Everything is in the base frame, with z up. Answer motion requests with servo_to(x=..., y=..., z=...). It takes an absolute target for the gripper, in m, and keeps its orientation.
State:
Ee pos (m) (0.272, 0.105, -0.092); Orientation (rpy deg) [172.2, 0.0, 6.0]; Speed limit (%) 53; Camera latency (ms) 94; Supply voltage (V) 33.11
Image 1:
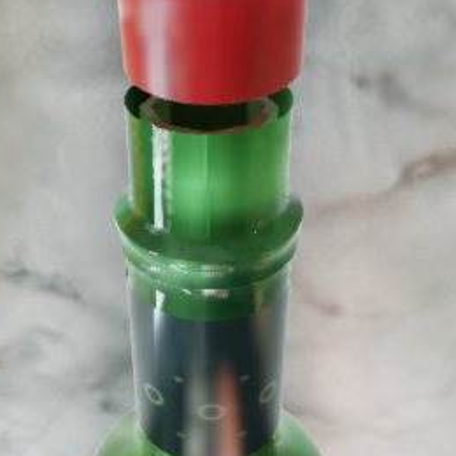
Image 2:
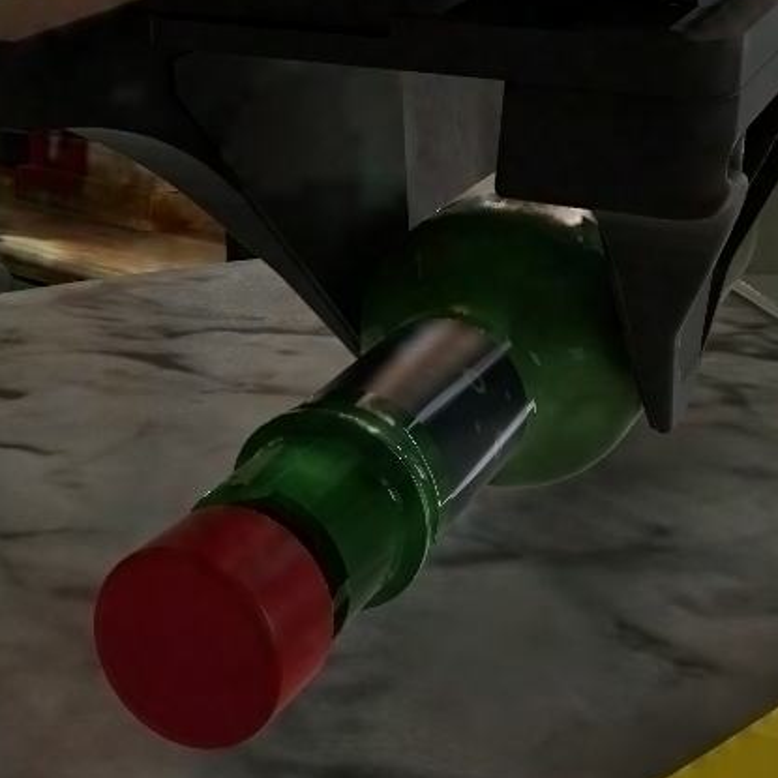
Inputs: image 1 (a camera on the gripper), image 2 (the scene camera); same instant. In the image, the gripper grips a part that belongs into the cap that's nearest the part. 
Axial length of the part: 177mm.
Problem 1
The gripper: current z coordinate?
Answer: -0.092 m

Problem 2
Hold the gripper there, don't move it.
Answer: servo_to(x=0.272, y=0.105, z=-0.092)
